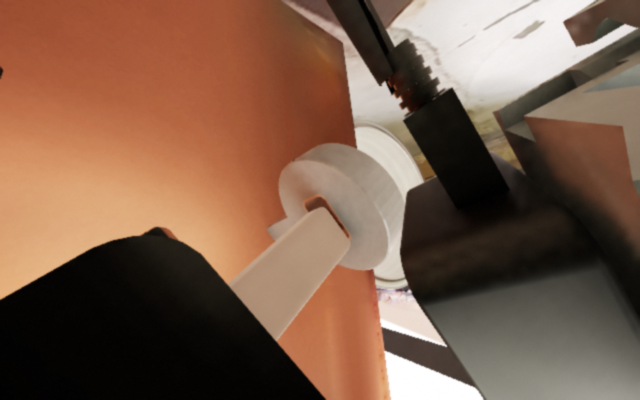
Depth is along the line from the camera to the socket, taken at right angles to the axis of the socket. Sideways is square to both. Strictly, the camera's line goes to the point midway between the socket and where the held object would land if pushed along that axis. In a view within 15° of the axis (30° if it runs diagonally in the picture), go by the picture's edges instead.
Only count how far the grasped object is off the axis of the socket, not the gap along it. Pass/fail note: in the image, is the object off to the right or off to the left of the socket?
Off to the right

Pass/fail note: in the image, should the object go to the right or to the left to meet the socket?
To the left

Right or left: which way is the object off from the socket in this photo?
It's off to the right.
